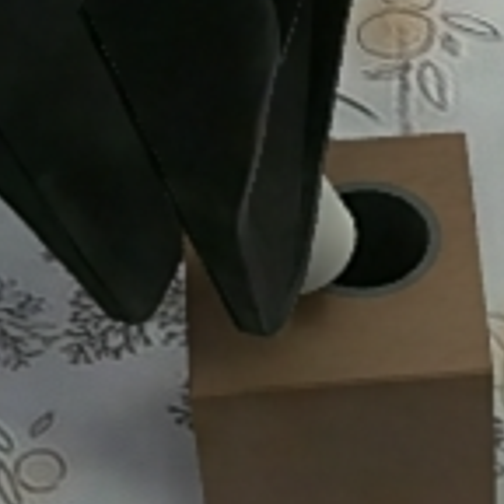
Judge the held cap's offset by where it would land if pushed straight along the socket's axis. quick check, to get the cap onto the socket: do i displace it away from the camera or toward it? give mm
away from the camera, 5.8 mm
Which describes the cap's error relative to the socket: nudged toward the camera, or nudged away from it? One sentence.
It's nudged toward the camera.
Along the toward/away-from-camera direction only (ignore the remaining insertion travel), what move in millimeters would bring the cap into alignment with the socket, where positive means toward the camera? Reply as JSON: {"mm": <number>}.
{"mm": -5.8}
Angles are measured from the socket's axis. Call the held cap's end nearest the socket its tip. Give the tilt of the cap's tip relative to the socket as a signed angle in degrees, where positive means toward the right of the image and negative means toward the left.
+17°
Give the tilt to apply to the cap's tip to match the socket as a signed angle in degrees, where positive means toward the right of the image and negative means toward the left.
-17°
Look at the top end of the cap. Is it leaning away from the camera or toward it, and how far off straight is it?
Toward the camera, 8 degrees
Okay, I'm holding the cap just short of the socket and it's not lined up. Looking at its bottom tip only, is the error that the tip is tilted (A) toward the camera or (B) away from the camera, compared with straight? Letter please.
B
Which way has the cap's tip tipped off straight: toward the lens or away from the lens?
Away from the lens, by 8°.
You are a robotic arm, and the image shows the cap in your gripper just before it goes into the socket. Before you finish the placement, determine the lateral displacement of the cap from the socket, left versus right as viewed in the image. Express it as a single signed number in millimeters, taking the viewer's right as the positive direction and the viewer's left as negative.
-8.3 mm
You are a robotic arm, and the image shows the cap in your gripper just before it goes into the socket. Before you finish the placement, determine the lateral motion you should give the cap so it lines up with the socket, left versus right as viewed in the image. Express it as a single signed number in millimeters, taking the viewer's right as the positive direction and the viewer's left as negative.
+8.3 mm
